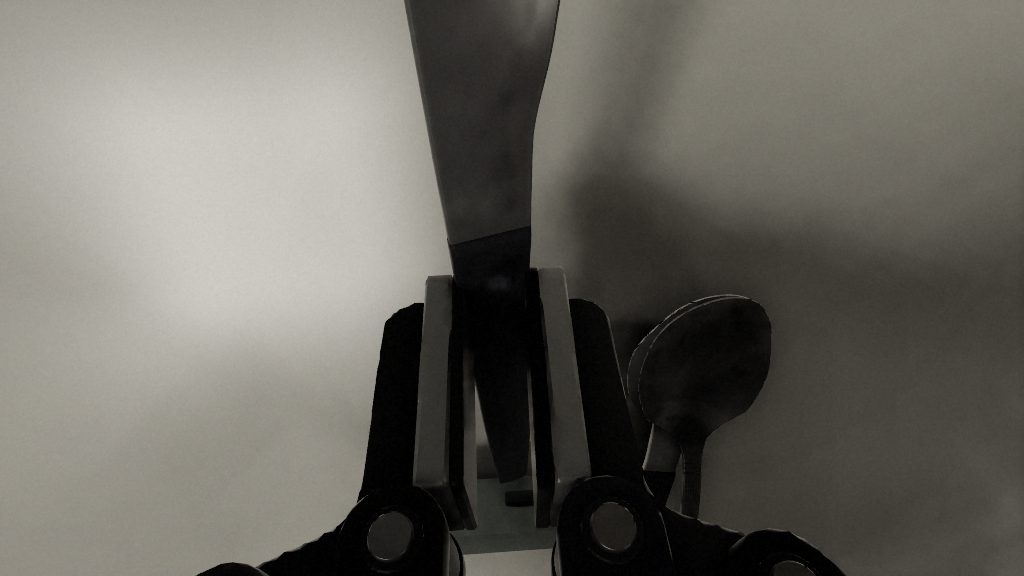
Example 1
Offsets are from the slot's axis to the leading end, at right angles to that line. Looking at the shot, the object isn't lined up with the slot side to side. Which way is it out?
Left
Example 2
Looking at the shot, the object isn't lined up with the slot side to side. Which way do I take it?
Right
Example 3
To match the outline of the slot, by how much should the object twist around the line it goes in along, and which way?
Clockwise, 14°.
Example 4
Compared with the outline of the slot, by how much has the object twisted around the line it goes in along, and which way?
Anticlockwise, 14°.
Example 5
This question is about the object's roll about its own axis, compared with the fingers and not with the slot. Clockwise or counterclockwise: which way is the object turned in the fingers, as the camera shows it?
counterclockwise
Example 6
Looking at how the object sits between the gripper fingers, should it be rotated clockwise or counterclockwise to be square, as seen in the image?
Clockwise
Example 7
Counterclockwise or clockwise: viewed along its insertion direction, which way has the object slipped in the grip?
It has slipped counterclockwise in the grip.
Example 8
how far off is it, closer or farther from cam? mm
farther, 7.0 mm
